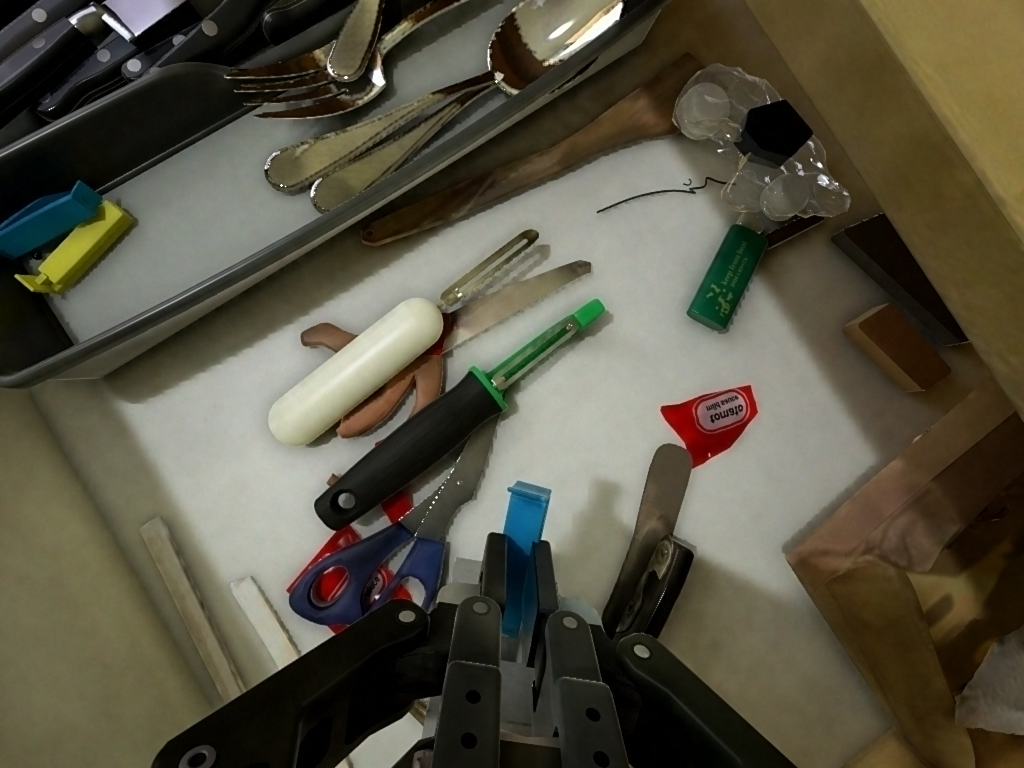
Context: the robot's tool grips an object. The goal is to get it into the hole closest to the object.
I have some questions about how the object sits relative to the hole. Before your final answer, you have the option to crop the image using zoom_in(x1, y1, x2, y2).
zoom_in(440, 510, 620, 690)
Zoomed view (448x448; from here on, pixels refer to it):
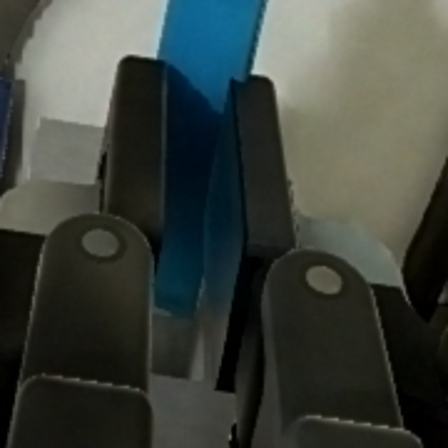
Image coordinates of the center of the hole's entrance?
[151, 343]
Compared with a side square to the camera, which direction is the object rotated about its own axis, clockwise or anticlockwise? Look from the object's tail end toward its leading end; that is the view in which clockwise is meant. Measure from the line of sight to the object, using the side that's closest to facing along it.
clockwise
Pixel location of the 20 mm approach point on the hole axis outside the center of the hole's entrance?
[176, 235]
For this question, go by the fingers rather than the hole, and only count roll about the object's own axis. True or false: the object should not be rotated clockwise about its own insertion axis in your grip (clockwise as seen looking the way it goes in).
True
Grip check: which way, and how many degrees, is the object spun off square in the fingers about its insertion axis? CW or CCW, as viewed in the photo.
CW 14°
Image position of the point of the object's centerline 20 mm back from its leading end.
[181, 174]
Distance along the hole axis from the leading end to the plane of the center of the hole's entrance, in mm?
6.4 mm
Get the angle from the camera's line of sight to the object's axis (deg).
50°
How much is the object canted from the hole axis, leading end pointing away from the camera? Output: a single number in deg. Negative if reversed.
-4
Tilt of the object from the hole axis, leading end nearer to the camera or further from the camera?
nearer
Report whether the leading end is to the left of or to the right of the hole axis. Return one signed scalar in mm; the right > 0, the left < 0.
-0.9
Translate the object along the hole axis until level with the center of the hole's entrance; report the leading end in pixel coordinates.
[149, 322]
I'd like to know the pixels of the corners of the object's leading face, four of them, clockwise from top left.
[123, 258], [205, 285], [193, 322], [108, 293]
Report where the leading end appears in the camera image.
[157, 289]
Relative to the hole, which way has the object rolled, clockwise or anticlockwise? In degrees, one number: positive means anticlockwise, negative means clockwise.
-14
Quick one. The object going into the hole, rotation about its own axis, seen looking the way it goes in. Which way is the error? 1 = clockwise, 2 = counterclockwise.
1
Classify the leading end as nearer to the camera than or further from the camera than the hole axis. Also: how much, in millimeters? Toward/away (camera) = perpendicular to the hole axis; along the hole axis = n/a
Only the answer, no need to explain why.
further, 3.5 mm
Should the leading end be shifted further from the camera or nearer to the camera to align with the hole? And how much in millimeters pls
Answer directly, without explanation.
nearer, 3.5 mm
